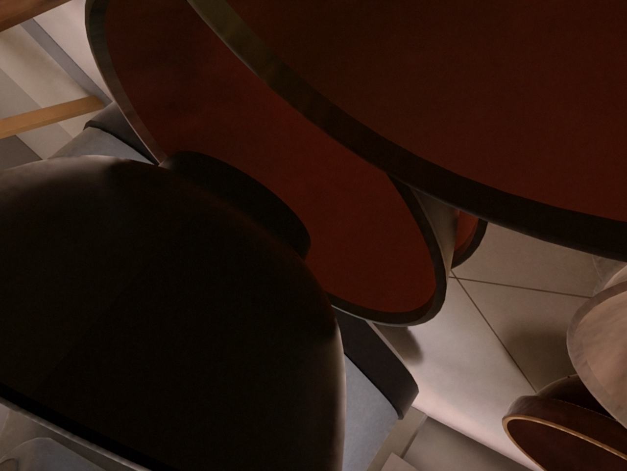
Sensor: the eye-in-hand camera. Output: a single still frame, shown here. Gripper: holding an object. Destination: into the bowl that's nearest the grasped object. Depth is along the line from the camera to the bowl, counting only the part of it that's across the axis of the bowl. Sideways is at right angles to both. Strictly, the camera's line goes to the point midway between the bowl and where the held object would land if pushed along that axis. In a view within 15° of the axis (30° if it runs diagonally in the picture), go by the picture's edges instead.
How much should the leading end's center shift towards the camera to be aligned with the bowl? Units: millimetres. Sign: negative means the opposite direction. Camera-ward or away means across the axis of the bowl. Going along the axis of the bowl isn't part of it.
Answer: 6.3

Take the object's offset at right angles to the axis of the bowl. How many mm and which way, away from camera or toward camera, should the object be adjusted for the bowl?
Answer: 6.3 mm toward the camera.
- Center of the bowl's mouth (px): [254, 194]
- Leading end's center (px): [239, 207]
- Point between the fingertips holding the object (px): [330, 438]
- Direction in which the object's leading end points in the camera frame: [0.45, -0.81, 0.38]
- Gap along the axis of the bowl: 4.4 mm
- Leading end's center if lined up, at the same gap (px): [244, 204]
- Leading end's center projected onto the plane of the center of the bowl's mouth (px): [248, 198]
